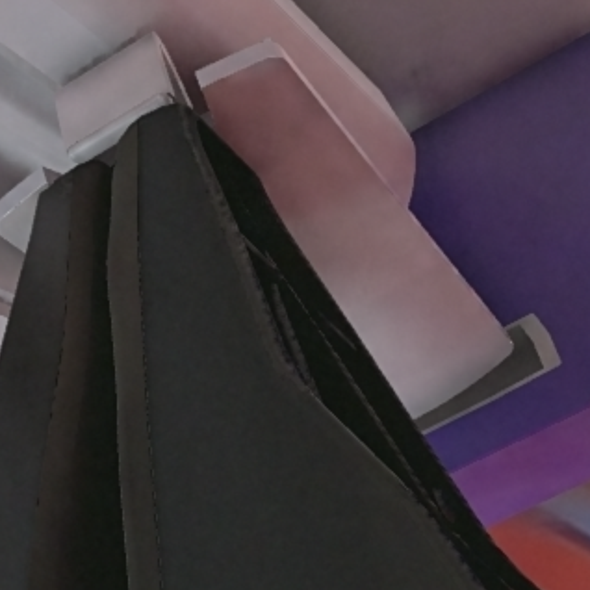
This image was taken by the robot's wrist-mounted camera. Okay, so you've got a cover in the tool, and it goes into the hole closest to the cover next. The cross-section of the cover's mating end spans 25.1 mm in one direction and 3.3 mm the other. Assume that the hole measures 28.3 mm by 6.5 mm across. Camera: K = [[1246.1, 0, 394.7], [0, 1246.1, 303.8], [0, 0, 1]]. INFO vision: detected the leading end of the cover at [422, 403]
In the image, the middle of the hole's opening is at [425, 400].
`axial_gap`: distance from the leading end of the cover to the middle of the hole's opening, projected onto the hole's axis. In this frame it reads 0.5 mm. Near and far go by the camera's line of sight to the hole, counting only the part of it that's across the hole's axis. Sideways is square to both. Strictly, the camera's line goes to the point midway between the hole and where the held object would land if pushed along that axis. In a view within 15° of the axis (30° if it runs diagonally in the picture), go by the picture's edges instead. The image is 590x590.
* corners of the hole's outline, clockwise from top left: [313, 427], [524, 321], [545, 371], [329, 477]
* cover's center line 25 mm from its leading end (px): [332, 320]
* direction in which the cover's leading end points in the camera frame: [0.37, 0.39, 0.84]
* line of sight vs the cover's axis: 28 degrees
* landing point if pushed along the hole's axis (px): [424, 404]
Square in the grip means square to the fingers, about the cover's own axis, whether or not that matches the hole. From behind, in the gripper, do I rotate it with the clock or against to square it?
with
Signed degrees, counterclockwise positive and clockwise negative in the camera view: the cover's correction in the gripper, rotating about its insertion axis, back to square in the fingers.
-2°
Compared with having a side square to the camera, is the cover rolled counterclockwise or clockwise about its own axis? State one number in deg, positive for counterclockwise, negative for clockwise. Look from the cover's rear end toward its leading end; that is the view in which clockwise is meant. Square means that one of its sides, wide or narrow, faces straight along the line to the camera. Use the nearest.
-21
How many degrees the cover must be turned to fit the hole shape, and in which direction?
5° clockwise
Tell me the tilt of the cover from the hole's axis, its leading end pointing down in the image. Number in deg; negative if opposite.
6
